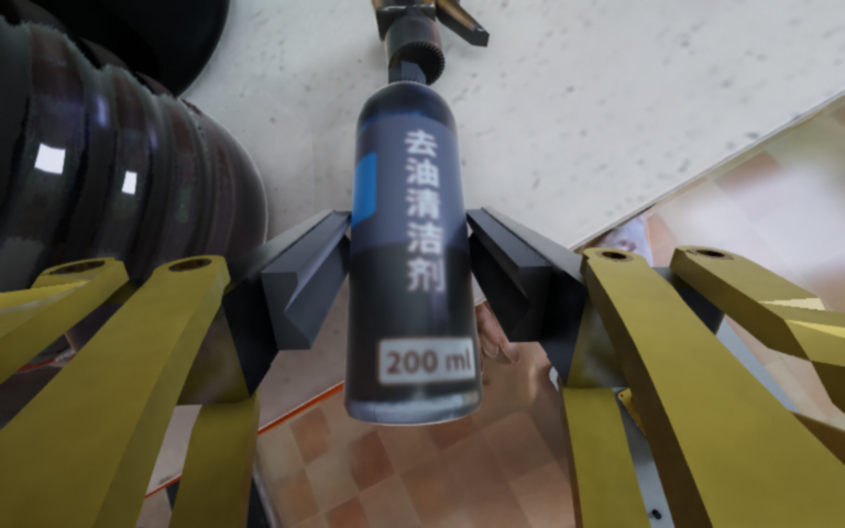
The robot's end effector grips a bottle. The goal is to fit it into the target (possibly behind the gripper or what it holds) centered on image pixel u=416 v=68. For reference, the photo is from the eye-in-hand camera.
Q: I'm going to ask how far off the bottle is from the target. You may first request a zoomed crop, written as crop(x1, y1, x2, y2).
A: crop(280, 0, 510, 230)
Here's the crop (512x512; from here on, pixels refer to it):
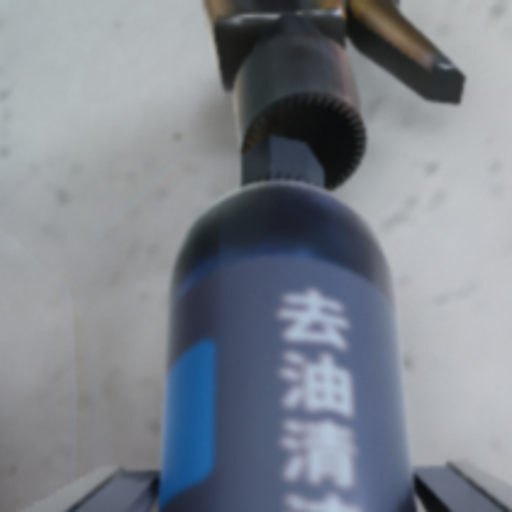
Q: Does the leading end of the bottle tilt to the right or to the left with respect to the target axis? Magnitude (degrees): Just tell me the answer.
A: 5° right
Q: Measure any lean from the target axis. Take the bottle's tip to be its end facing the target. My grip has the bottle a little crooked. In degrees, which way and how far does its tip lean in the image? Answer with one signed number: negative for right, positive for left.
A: -5°
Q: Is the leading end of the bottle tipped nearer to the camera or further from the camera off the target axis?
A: further
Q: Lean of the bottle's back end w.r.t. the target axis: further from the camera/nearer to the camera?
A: nearer
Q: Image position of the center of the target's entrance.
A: (304, 152)
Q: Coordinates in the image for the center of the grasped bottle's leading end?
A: (280, 177)
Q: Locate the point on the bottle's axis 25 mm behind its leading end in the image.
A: (282, 261)
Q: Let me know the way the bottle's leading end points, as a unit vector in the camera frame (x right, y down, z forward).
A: [-0.04, -0.95, 0.31]
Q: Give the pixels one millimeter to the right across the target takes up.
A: 4.3
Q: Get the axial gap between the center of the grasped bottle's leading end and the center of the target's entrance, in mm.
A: 3
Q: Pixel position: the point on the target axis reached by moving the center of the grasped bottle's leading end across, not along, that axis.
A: (306, 164)
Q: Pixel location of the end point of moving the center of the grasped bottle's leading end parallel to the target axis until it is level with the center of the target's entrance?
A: (278, 165)
